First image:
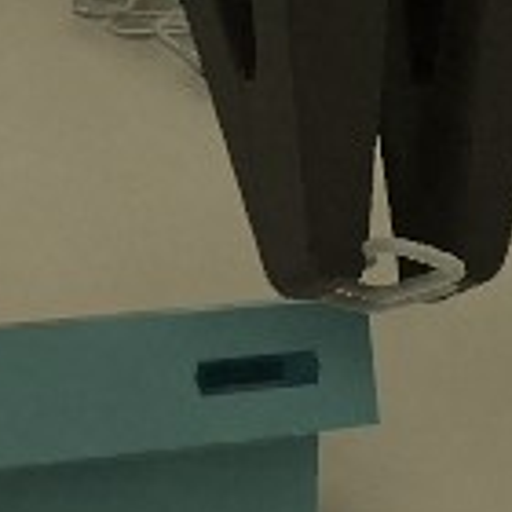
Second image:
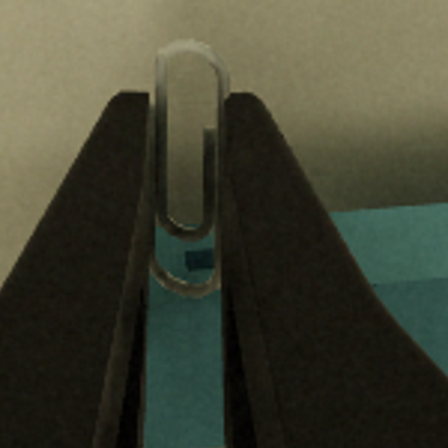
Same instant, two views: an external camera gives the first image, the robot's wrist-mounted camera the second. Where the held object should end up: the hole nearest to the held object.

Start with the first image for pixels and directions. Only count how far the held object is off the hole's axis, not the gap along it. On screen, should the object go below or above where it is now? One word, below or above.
below
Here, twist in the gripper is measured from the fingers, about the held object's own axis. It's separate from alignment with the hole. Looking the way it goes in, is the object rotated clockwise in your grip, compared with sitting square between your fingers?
Yes
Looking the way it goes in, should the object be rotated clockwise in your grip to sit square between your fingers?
No
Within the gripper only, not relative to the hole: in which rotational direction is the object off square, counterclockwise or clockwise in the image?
Clockwise
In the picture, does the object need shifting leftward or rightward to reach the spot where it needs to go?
It needs shifting leftward.
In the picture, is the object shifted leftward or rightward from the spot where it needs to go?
It's shifted rightward.
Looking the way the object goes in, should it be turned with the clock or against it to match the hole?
Against it
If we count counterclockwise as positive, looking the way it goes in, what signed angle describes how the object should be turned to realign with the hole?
24.0°
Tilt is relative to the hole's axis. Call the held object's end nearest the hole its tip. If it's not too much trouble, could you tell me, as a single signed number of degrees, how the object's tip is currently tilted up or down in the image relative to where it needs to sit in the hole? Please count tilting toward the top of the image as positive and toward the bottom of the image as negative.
-5.0°
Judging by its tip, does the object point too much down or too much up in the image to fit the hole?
down
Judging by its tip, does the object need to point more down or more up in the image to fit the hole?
up
